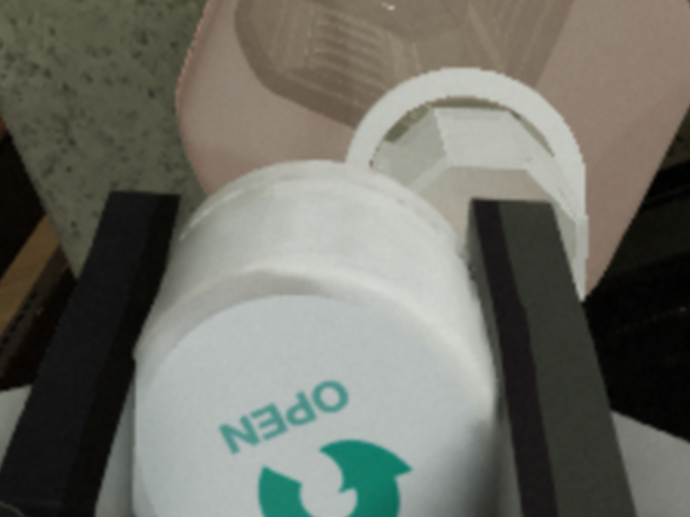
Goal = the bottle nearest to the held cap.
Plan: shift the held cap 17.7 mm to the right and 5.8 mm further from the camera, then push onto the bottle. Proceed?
Yes. It's already straight, so go ahead.
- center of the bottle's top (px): (483, 253)
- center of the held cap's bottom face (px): (320, 315)
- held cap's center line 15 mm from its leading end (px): (317, 405)
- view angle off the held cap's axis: 27 degrees
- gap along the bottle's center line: 22.4 mm
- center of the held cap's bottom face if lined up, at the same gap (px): (513, 359)
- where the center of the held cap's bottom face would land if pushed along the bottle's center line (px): (326, 218)
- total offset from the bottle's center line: 18.6 mm
